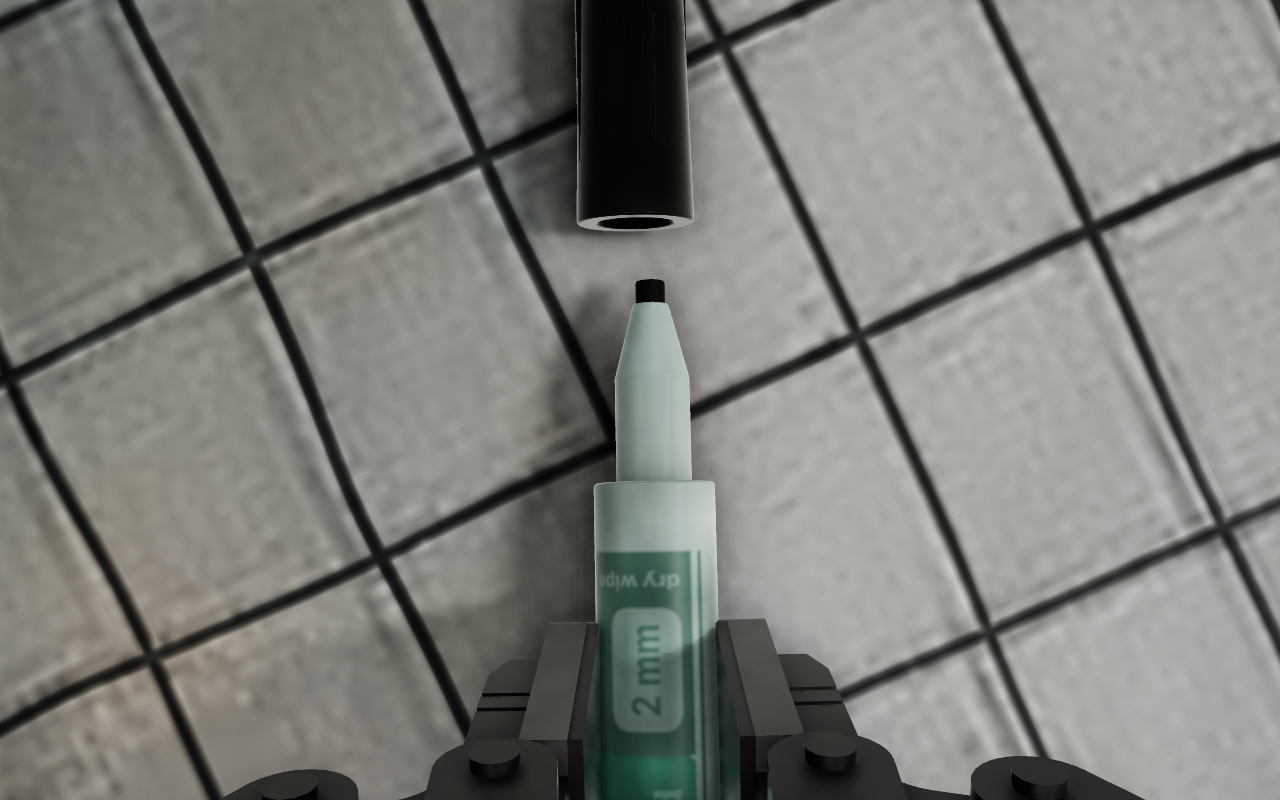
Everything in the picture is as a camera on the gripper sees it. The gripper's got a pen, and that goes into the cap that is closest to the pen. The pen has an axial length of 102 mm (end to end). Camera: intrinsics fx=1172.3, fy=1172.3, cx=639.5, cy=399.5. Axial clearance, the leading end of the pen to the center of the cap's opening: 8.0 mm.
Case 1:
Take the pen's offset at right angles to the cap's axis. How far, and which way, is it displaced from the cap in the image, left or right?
2 mm right

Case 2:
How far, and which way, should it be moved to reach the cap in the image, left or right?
2 mm left

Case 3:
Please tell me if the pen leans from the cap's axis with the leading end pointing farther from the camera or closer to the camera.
farther

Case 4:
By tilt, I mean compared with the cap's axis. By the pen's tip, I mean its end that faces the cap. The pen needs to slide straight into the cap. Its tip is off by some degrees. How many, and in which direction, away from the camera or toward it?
6.5 degrees, away from the camera.
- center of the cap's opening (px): [635, 223]
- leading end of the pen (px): [650, 282]
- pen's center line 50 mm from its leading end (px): [657, 657]
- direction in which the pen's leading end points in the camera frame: [-0.02, -0.99, 0.11]
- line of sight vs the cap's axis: 81.5°
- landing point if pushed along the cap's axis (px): [648, 223]
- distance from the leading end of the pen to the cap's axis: 2 mm
